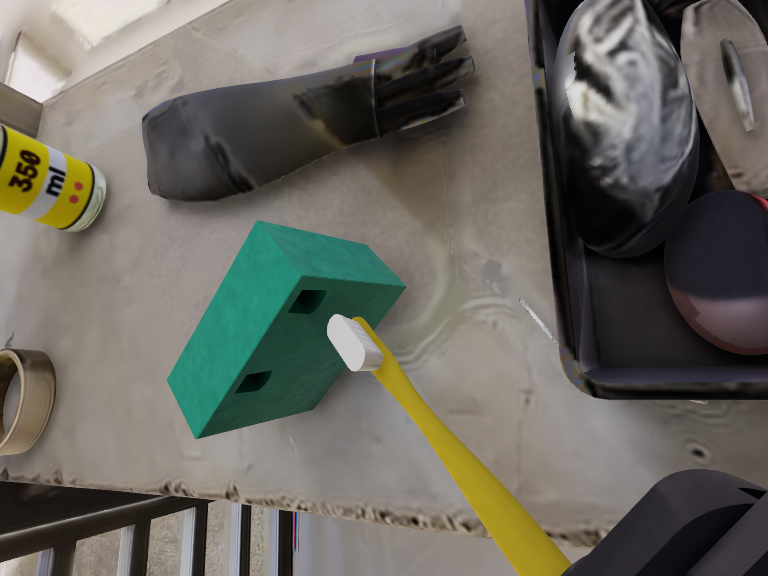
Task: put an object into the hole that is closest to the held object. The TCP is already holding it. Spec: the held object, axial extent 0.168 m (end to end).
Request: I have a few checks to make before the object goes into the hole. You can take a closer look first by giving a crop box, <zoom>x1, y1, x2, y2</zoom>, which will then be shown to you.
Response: <zoom>240, 250, 400, 410</zoom>
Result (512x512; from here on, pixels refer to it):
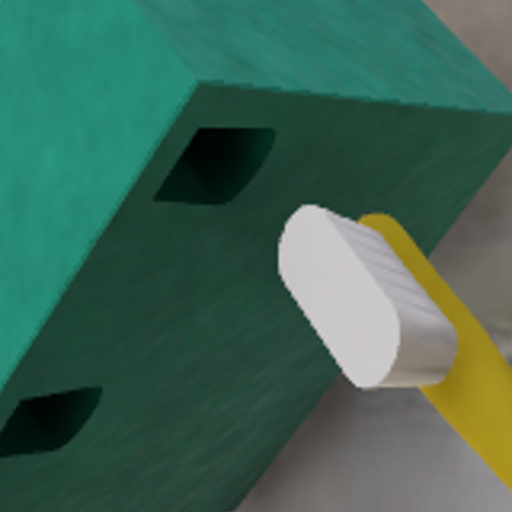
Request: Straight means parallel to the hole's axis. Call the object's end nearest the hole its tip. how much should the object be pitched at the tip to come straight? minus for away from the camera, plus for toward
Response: +19°
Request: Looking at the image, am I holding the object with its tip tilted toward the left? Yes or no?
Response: No
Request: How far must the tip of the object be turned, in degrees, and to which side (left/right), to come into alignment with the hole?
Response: 2 degrees, left
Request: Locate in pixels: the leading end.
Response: [327, 229]
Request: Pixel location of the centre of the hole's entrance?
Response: [219, 166]
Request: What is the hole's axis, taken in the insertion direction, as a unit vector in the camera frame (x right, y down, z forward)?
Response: [-0.60, -0.65, 0.46]
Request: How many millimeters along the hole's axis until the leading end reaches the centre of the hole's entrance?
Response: 17.4 mm
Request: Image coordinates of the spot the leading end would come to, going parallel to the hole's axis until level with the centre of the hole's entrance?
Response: [255, 141]
